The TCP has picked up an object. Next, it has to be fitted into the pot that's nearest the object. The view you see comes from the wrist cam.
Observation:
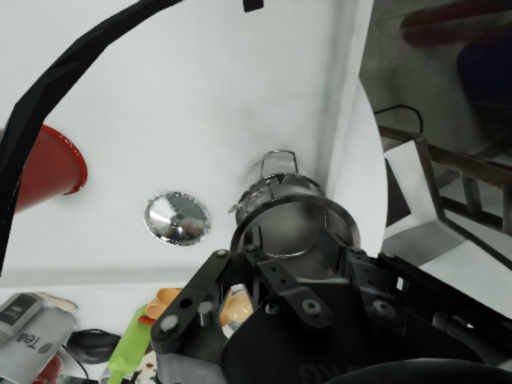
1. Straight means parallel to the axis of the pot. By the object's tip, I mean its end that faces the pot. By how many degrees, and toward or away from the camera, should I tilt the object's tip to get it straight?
4 degrees, toward the camera.

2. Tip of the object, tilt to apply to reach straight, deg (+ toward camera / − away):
4°

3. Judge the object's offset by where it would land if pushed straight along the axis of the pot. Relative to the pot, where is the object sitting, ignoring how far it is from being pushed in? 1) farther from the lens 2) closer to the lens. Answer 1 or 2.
1

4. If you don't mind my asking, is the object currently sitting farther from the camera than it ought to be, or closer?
farther
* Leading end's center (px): [285, 223]
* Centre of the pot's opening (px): [282, 218]
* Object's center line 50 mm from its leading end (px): [296, 259]
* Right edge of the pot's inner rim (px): [327, 206]
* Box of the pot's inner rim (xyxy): [238, 176, 326, 251]
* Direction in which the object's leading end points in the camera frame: [-0.02, -0.37, 0.93]
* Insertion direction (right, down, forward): [-0.02, -0.44, 0.90]
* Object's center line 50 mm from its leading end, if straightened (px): [296, 263]
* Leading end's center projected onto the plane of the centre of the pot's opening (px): [284, 221]
